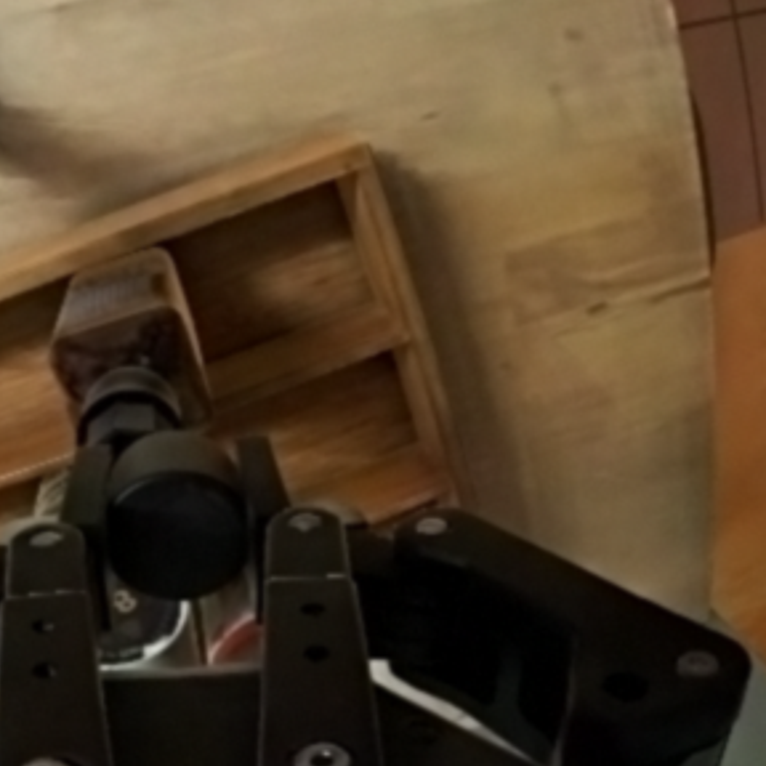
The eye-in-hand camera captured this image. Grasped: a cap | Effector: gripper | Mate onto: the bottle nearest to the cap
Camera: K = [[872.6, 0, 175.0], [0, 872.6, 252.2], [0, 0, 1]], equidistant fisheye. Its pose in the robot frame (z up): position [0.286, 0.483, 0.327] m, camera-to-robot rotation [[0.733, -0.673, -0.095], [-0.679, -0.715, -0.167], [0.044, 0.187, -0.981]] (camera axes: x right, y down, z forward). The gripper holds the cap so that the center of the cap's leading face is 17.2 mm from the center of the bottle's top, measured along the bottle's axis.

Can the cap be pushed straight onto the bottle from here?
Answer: No. Move the cap 9 mm left and 4 mm away from the camera. Then guide it straight on.
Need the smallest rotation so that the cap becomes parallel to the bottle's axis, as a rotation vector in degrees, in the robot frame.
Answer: [1, 1, 0]
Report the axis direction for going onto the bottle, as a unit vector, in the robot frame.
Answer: [0.00, 0.00, -1.00]
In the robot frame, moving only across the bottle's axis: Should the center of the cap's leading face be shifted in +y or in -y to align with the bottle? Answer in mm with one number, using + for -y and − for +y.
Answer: -3
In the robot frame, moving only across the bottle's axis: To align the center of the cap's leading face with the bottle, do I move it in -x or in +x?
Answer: -x
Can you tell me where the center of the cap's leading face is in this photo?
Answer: [174, 490]
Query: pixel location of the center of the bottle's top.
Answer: [130, 472]
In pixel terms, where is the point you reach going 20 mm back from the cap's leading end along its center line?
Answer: [177, 539]
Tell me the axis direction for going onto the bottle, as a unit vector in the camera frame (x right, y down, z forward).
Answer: [-0.04, -0.19, 0.98]
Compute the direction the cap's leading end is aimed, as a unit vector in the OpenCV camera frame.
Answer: [-0.03, -0.18, 0.98]
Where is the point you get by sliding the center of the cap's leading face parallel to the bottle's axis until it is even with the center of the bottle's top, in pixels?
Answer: [171, 454]
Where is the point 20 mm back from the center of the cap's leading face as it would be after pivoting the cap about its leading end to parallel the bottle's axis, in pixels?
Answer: [179, 539]
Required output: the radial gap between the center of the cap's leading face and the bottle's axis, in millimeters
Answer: 10 mm
